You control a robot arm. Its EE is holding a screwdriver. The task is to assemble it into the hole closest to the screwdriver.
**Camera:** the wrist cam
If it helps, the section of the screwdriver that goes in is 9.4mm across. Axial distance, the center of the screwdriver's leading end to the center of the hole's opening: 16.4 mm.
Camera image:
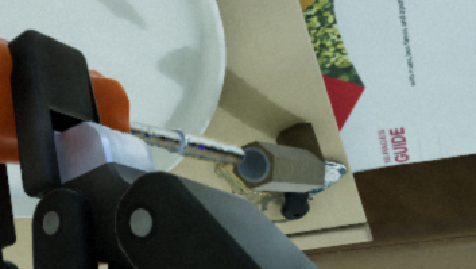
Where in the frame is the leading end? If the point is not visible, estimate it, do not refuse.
(244, 157)

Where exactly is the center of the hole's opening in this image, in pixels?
(252, 164)

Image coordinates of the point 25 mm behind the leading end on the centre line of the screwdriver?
(217, 151)

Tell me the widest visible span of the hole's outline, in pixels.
30

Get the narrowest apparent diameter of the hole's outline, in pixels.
26

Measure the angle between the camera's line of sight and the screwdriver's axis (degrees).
24

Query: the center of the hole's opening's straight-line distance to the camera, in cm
26.3 cm

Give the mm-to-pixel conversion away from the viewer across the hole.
2.1

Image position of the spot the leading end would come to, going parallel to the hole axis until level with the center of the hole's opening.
(262, 160)

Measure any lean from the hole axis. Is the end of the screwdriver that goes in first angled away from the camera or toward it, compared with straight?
away

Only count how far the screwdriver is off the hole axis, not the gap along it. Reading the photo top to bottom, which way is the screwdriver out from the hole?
Toward the top

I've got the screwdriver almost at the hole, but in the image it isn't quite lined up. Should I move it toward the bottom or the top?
bottom

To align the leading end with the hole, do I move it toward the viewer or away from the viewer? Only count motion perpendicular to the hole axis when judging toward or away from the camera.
Away

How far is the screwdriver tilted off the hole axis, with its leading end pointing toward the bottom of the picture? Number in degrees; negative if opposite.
+2

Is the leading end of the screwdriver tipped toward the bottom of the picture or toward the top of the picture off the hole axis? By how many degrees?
2° down
